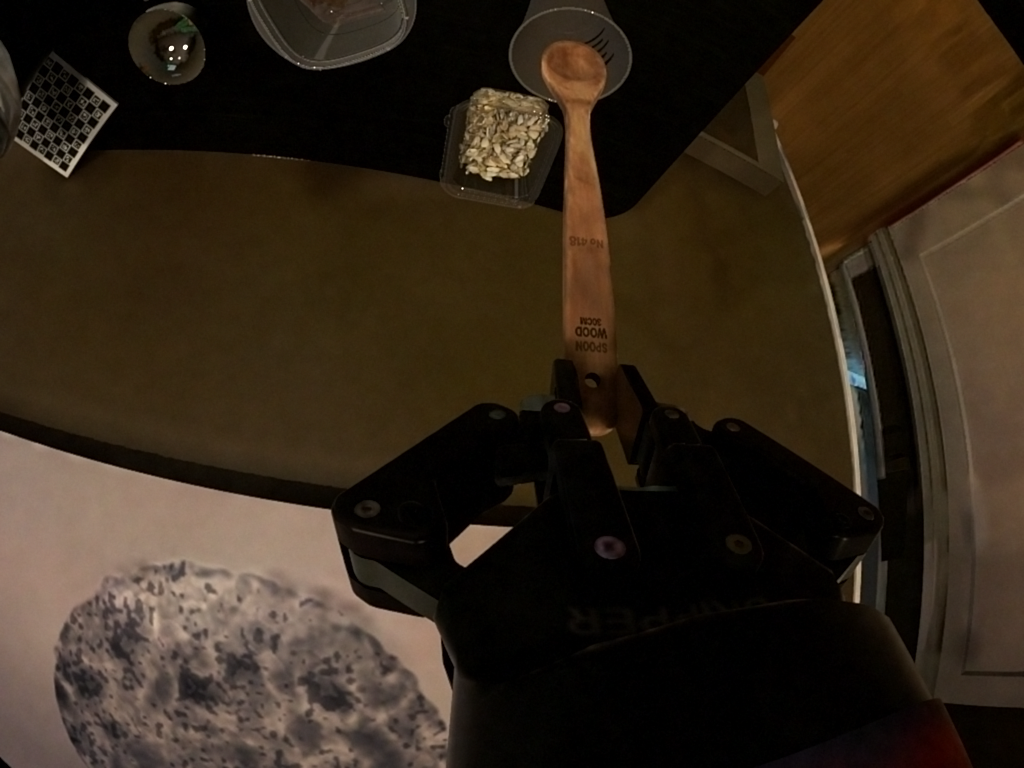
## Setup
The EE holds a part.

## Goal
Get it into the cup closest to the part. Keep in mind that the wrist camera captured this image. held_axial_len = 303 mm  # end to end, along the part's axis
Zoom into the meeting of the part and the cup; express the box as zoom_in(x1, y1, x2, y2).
zoom_in(440, 0, 680, 240)
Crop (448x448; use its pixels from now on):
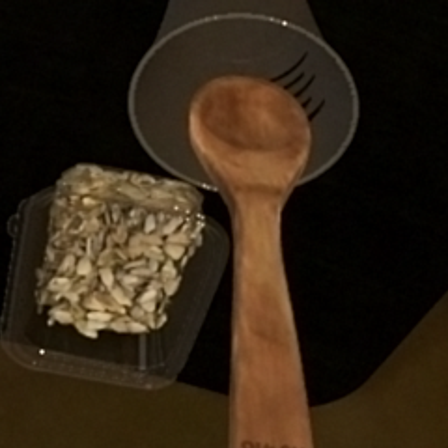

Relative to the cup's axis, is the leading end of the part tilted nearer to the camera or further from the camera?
Further

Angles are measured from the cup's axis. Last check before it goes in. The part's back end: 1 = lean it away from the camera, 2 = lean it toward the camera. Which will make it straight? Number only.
1

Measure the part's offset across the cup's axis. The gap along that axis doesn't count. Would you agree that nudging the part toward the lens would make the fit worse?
Yes

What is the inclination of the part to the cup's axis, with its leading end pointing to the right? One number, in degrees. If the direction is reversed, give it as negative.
-1
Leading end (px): [245, 82]
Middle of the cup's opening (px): [243, 110]
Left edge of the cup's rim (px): [134, 115]
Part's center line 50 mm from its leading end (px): [250, 133]
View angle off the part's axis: 25°
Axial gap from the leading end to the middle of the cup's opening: 2 mm
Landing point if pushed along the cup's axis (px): [245, 80]
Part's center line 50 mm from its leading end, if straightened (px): [248, 140]
